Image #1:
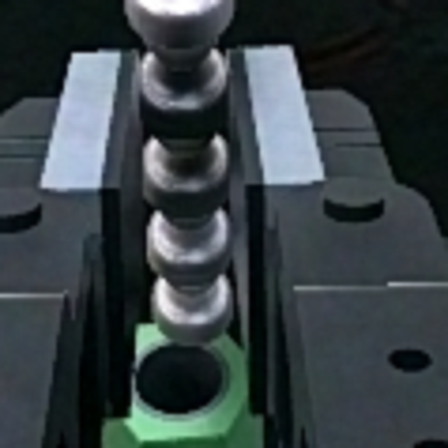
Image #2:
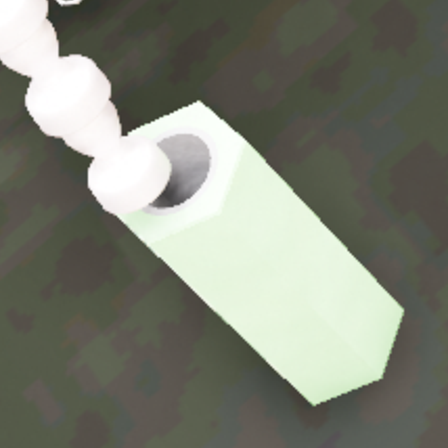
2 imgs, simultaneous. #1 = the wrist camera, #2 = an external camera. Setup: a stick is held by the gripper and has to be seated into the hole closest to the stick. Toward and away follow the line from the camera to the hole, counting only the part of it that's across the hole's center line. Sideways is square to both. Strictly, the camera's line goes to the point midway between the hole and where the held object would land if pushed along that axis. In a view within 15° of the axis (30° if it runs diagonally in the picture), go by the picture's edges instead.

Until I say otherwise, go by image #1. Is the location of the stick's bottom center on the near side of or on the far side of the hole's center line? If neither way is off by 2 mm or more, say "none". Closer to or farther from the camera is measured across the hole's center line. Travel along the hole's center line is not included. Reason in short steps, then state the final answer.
Image #1: bottom at [193, 310], hole at [178, 377]
Image #2: bottom at [137, 185], hole at [172, 170]
Let g be the gap along the axis, d the offset away from image #1's camera, and s the offset to the right in image #1
s ≈ 2.5 mm
In image #1 it looks 8.4 mm out along the axis: 0.62 g + 0.79 d - 0.01 s = 8.4
In image #2 it looks 2.0 mm out along the axis: 0.68 g - 0.65 d + 0.35 s = 2.0
Solving: g = 6.8 mm, d = 5.4 mm
So: far side
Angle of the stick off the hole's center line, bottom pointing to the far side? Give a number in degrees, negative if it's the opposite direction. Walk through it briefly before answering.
If it were straight, the stick would be seen about 41° from end-on
It's seen about 28° from end-on
Its back end leans 41 - 28 = 13° to the near side, so its bottom points to the far side
So: +13
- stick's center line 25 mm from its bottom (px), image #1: [188, 211]
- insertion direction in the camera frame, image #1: [0.03, 0.79, 0.62]
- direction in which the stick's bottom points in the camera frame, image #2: [0.50, 0.64, 0.58]
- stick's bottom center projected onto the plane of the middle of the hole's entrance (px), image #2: [161, 209]
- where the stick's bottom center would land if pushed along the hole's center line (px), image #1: [194, 344]
